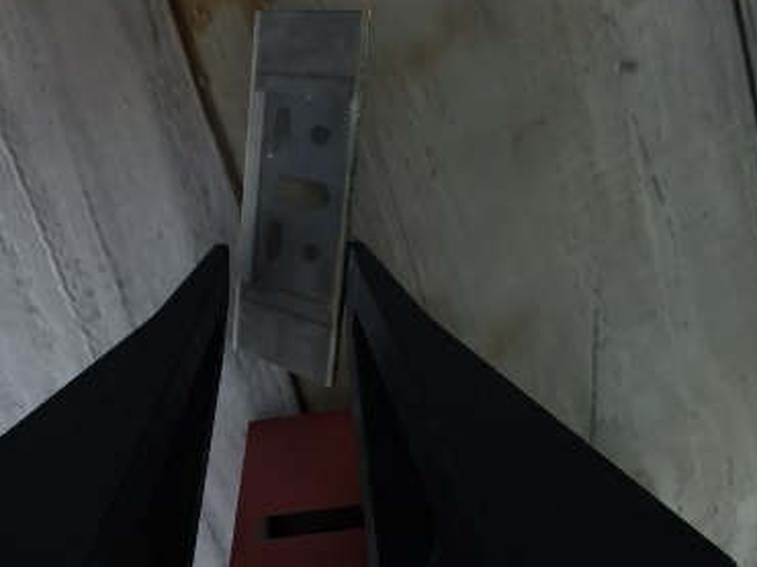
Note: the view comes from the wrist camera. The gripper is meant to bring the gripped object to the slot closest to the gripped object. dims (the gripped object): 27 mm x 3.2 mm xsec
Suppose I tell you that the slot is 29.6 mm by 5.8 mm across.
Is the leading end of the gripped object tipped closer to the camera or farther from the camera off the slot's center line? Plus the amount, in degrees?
1.3 degrees farther
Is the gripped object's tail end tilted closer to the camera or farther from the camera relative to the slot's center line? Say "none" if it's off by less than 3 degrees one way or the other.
none
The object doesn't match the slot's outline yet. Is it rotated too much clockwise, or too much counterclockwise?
It's rotated too much clockwise.
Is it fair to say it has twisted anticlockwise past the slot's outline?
No
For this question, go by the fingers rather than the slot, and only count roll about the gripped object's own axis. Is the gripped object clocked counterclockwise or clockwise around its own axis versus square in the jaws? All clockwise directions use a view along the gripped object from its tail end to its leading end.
clockwise
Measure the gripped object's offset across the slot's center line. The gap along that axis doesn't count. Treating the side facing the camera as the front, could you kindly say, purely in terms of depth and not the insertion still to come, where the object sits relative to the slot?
Behind it
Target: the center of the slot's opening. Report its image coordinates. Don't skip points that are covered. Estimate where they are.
(331, 519)
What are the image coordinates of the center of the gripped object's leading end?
(282, 364)
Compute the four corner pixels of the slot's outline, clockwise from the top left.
(266, 516), (395, 500), (400, 523), (265, 539)
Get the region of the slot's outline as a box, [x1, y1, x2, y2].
[265, 500, 400, 539]
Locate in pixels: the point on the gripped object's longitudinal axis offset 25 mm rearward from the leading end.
(290, 263)
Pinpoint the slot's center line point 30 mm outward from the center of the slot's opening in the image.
(309, 395)
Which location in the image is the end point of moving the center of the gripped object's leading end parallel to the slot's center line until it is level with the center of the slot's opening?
(303, 482)
